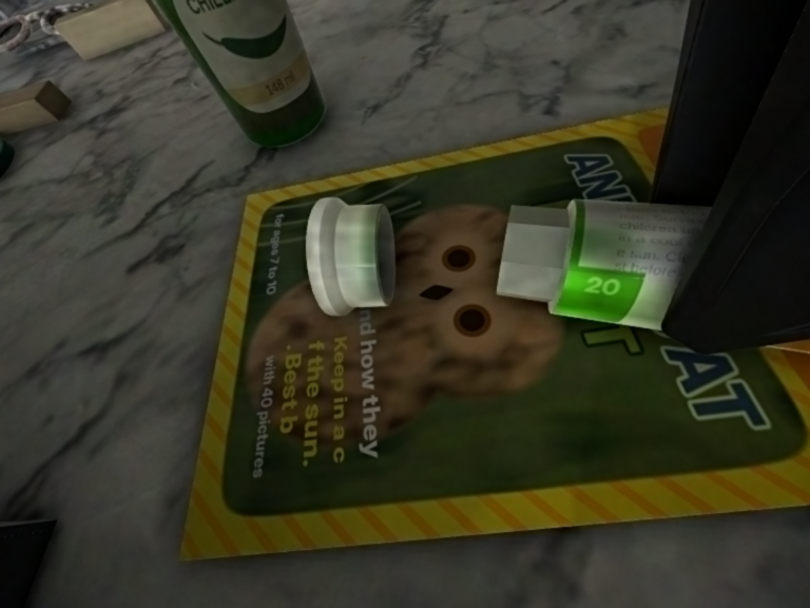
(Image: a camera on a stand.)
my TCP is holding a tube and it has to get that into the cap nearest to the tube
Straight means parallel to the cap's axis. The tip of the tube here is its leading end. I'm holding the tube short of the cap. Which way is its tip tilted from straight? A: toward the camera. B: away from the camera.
B
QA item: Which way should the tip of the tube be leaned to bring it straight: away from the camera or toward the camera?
The tip should be leaned 10° toward the camera.
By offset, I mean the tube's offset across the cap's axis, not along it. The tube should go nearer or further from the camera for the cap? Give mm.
Further, 2 mm.
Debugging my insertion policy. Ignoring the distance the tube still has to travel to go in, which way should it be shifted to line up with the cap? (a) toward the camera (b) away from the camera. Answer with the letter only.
b
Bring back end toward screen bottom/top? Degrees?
Toward screen top, 9°
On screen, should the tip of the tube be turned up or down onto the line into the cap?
down
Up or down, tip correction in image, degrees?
Down 9°
